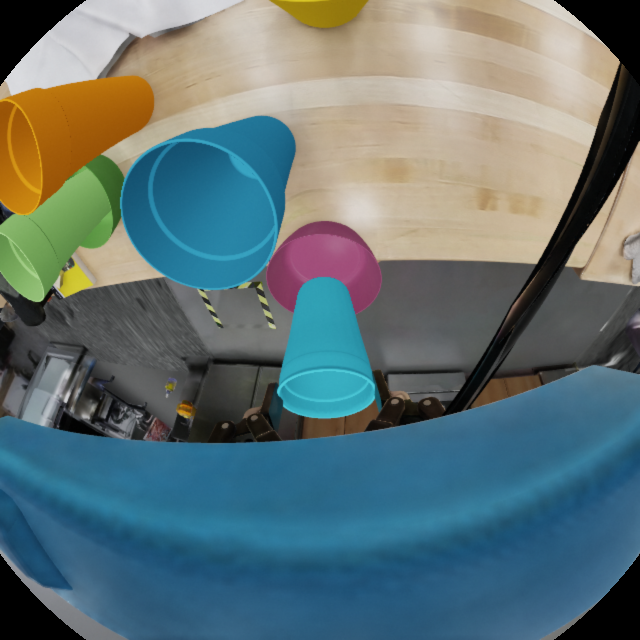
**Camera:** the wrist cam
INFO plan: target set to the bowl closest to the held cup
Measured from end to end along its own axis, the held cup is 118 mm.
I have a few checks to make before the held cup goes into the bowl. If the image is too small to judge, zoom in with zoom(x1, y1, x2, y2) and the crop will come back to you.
zoom(230, 180, 480, 430)
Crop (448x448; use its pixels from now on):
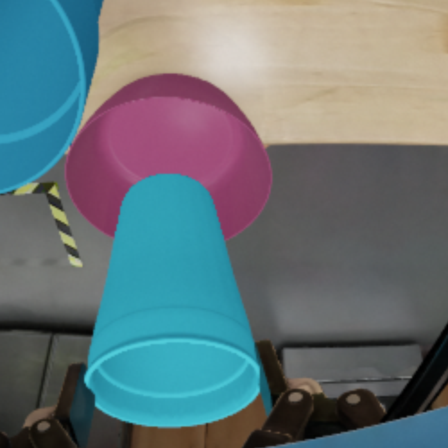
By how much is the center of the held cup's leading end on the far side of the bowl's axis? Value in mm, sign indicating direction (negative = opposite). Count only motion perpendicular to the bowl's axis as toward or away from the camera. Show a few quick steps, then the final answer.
Leading end at (167, 208), bowl at (167, 184)
Gap along the axis ≈ 8.1 mm
Pushed straight in, it lands at (168, 199)
Its miss has a component of 14.2 px to the far side
Scale that way ≈ 1.26 px/mm
Offset = 14.2 / 1.26 = 11.3 mm
Final answer: 11.3
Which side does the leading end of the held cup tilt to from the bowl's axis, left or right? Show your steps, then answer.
Leading end at (167, 208)
50 mm back along its center line: (169, 272)
If it were straight, that would be at (162, 277)
The difference has a component of 6.3 px right
At about 1.97 px/mm, that's 6.3 / 1.97 = 3.2 mm
Its back end leans asin(3.2 / 50) = 4° that way, so its leading end points left
Final answer: Left
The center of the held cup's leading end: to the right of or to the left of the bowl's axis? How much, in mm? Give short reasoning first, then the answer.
Leading end at (167, 208), bowl at (167, 184)
Gap along the axis ≈ 8.1 mm
Pushed straight in, it lands at (168, 199)
Its miss has a component of 2.1 px right
Scale that way ≈ 1.72 px/mm
Offset = 2.1 / 1.72 = 1.2 mm
Final answer: 1.2 mm right
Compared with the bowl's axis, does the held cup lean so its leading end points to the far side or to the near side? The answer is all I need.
Far side
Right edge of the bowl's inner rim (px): (268, 193)
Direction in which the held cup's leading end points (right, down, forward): [-0.01, -0.70, 0.71]
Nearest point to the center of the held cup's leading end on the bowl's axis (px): (166, 194)
